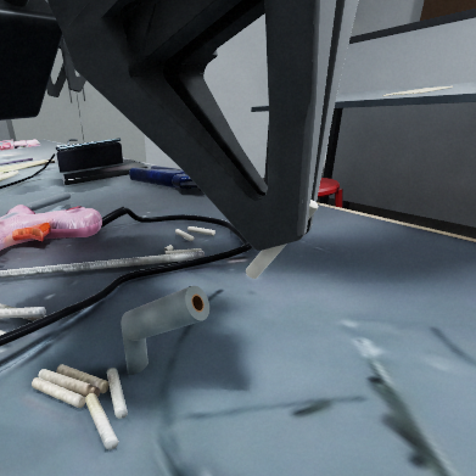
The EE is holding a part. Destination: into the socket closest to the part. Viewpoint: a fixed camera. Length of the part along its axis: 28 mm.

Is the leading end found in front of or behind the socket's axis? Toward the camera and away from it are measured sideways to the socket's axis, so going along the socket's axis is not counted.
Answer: Behind
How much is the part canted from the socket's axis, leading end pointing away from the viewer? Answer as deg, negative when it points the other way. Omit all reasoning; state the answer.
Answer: +4
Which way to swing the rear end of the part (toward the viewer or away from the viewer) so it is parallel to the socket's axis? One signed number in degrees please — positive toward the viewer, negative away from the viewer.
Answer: -4
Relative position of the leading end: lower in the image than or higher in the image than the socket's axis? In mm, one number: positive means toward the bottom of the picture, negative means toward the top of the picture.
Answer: -3
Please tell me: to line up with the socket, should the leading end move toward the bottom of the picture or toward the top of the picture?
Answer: Down
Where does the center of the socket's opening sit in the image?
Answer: (197, 303)
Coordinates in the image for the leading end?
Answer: (250, 274)
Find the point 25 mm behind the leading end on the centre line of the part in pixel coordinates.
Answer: (304, 211)
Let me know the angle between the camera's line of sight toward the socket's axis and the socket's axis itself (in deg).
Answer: 53 deg
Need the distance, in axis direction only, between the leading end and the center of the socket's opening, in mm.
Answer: 23 mm
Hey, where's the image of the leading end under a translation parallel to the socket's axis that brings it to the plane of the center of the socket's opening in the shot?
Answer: (197, 294)
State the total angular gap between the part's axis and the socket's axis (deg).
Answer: 27 deg
